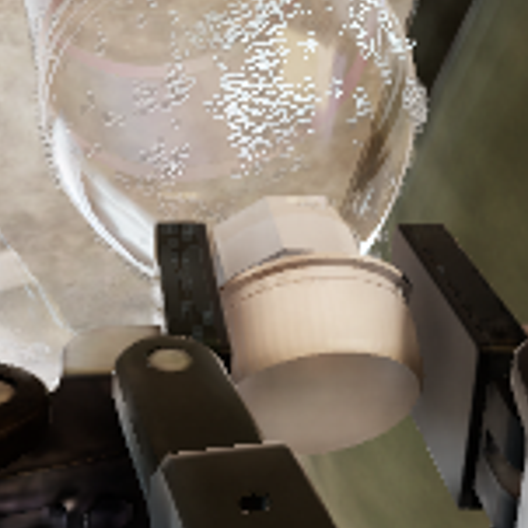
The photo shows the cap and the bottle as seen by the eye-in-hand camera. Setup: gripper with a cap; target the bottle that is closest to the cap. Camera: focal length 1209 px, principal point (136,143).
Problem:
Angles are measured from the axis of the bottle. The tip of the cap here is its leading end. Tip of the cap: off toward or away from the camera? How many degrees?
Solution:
Toward, 6°
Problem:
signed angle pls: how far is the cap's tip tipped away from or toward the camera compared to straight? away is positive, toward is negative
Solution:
-6°
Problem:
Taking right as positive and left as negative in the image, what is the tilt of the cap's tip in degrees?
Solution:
5°
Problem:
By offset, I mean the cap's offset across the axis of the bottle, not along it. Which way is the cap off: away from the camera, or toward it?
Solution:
toward
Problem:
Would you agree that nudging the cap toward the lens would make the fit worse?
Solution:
Yes
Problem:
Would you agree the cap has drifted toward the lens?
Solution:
Yes
